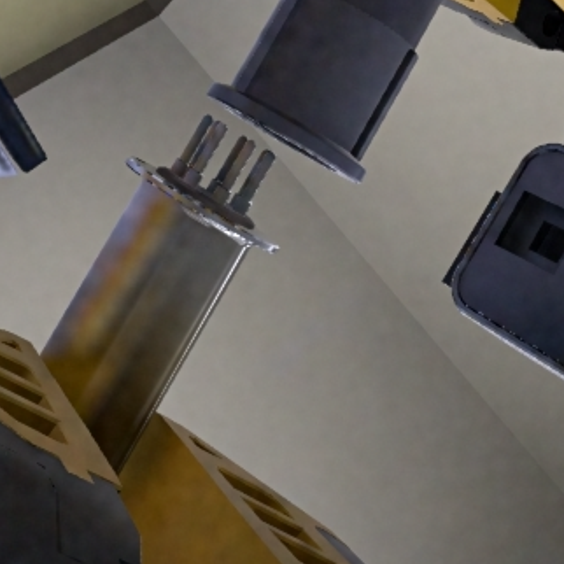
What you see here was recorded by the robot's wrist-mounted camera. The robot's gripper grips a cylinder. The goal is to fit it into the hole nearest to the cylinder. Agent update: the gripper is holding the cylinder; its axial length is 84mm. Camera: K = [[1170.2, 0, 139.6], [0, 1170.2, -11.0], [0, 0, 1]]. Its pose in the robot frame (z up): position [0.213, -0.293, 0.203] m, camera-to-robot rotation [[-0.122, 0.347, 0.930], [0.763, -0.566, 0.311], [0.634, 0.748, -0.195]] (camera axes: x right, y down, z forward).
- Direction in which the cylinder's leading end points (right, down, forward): [0.51, -0.86, 0.07]
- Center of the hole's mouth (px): (281, 139)
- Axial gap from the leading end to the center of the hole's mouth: 3 mm
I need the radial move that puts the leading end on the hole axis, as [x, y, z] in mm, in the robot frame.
[6.0, 3.9, 5.5]
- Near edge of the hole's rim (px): (283, 137)
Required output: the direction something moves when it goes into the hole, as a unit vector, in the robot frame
[-0.28, 0.90, -0.33]
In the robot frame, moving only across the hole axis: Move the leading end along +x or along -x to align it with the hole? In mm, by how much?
Can't tell exactly from this view: probably between 5 mm -x and 9 mm +x. A closer look or another angle would help.
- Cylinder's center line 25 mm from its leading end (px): (165, 266)
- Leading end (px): (242, 134)
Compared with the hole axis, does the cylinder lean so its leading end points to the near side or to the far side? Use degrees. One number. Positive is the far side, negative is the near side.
-1
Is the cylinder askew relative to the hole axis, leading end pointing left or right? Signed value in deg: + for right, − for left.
0
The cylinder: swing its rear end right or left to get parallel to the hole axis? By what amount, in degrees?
0 degrees
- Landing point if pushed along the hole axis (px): (251, 119)
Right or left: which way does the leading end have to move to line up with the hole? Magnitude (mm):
Right, 6 mm
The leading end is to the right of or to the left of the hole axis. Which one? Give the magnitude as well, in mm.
Left, 6 mm
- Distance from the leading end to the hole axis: 9 mm
